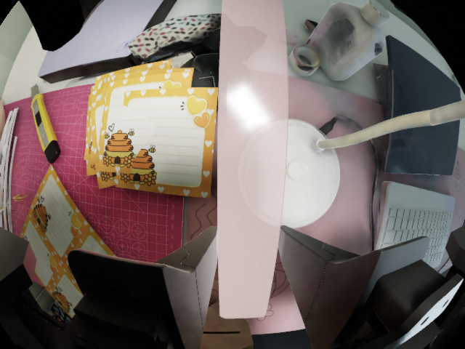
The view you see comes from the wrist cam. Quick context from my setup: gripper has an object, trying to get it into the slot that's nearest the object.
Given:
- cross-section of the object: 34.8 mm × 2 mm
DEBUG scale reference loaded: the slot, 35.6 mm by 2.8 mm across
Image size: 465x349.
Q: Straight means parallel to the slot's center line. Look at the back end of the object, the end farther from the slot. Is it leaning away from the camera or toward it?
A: Toward it
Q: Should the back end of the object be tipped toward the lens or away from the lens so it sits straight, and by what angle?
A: Away from the lens, 12°
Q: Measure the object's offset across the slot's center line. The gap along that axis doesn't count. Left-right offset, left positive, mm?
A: -19 mm
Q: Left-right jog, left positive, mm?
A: 19 mm
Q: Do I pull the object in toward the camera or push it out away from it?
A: Push it out away from the camera, 7 mm.
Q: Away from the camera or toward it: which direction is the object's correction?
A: Away from the camera.
